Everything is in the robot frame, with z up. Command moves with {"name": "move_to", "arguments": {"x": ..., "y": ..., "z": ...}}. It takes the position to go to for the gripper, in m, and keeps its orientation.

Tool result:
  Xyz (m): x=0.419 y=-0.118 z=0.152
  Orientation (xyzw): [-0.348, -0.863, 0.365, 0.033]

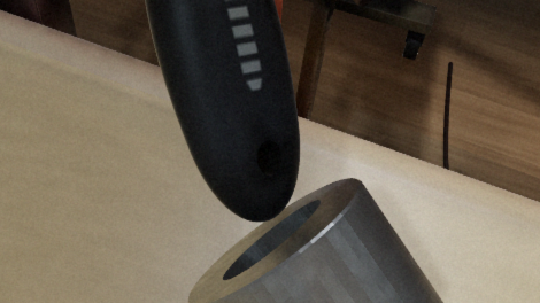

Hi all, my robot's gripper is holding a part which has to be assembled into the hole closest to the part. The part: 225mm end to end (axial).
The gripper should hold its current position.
{"name": "move_to", "arguments": {"x": 0.419, "y": -0.118, "z": 0.152}}
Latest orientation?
[-0.348, -0.863, 0.365, 0.033]
